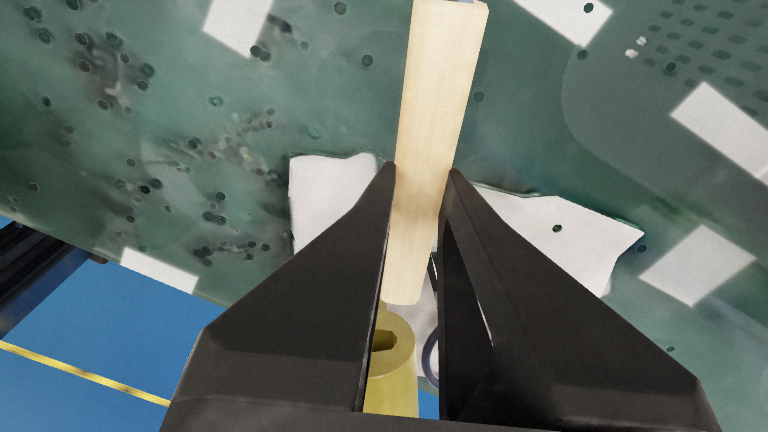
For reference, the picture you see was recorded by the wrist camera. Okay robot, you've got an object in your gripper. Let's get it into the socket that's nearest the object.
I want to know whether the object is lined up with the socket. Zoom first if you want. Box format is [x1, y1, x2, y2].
[320, 150, 570, 400]
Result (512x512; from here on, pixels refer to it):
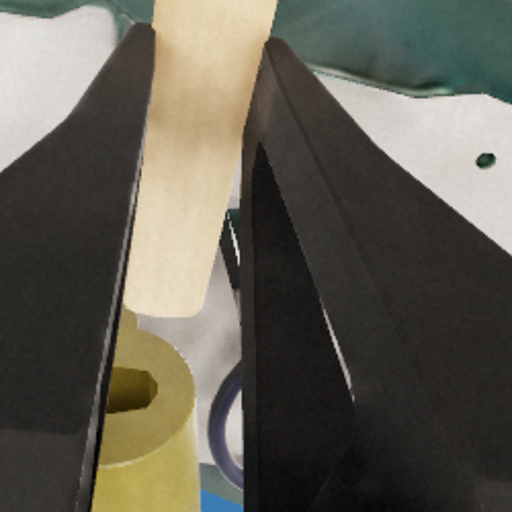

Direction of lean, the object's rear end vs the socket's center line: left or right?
Right

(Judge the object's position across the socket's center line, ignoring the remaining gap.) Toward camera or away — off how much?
3 mm toward the camera.

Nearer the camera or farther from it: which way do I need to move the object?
Farther from it.

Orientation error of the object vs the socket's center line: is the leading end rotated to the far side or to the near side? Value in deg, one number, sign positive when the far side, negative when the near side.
13

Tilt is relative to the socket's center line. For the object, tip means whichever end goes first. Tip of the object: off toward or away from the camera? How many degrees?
Away, 13°

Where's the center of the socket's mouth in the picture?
[106, 389]

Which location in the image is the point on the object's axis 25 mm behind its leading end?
[176, 216]

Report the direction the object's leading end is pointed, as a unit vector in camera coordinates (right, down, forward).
[-0.08, 0.72, 0.69]

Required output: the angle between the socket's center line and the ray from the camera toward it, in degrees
42

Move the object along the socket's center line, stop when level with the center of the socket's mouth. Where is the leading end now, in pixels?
[167, 395]
